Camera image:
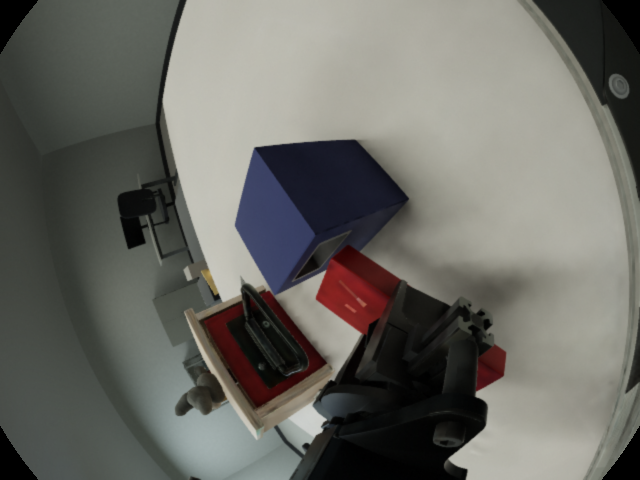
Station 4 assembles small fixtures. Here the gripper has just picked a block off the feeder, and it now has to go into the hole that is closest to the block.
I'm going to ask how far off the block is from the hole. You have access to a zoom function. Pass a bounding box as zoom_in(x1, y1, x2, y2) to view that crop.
zoom_in(270, 210, 440, 380)
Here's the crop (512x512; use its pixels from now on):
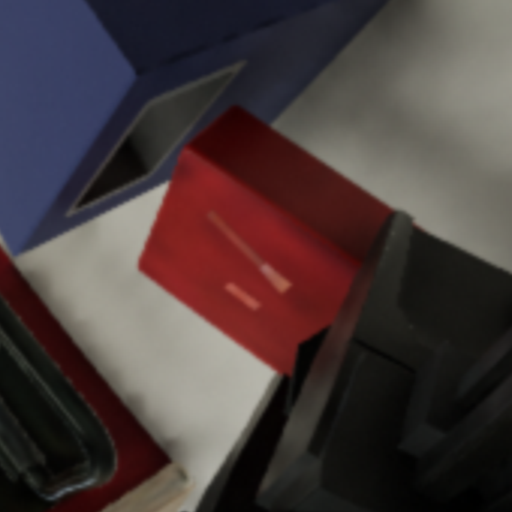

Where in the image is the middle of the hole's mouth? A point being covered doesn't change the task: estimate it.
x=149, y=145

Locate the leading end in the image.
x=180, y=186

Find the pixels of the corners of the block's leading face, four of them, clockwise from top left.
x=182, y=143, x=235, y=99, x=178, y=220, x=129, y=266

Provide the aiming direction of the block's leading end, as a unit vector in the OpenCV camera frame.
[-0.78, -0.55, 0.31]

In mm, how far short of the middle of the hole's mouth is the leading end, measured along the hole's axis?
7.7 mm

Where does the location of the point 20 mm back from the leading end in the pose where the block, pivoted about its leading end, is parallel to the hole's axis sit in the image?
x=254, y=293

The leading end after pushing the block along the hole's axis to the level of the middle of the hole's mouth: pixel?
x=153, y=147

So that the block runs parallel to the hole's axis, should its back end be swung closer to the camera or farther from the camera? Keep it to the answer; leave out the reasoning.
farther

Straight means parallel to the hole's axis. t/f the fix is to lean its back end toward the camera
false

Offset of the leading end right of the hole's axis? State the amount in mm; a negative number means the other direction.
0.3

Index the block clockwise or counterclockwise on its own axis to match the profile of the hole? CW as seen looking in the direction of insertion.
counterclockwise

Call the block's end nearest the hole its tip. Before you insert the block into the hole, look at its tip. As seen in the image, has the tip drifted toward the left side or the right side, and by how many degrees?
The left side, 19 degrees
